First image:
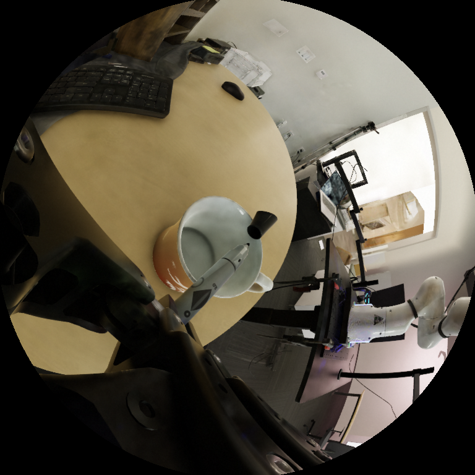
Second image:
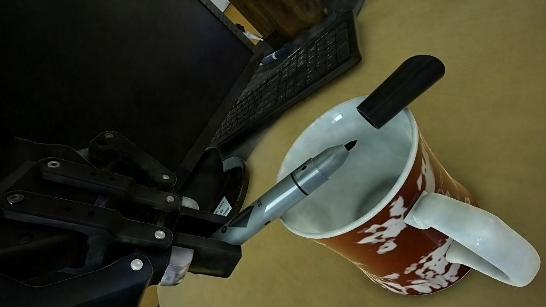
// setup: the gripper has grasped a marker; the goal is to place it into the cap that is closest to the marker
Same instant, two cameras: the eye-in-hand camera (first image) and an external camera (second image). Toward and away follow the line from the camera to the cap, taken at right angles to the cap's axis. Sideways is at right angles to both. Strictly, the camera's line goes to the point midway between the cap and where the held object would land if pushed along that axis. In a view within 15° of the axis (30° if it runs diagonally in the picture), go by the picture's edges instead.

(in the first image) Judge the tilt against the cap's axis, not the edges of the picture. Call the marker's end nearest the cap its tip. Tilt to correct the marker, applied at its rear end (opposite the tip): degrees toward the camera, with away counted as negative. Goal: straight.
-6°

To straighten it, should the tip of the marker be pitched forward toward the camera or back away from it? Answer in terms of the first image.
The tip should be pitched forward toward the camera.

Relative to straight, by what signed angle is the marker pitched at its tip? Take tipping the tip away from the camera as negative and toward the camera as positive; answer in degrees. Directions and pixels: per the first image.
-6°

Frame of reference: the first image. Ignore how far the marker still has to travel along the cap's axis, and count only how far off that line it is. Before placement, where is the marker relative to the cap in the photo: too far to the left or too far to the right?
It's too far to the right.

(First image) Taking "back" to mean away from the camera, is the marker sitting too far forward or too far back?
too far back
